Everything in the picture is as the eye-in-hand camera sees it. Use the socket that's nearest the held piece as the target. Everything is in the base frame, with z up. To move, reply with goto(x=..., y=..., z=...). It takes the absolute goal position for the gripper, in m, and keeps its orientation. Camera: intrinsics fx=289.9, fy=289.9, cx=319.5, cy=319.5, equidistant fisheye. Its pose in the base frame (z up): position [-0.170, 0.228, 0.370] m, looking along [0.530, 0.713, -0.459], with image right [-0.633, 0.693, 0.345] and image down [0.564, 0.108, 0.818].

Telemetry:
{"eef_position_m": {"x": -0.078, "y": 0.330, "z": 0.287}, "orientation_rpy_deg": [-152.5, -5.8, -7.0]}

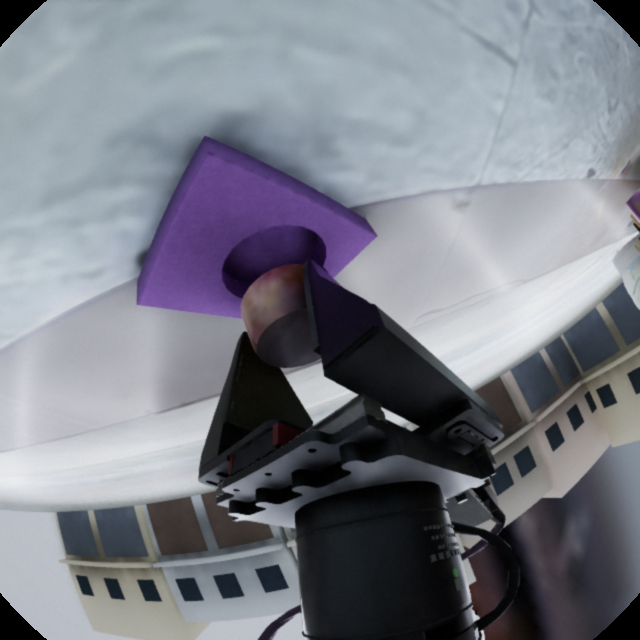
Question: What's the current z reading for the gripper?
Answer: 0.287 m
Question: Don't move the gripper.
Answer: goto(x=-0.078, y=0.330, z=0.287)
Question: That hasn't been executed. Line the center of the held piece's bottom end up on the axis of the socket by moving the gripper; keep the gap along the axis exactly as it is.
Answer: goto(x=-0.091, y=0.315, z=0.287)
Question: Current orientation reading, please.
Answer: [-152.5, -5.8, -7.0]
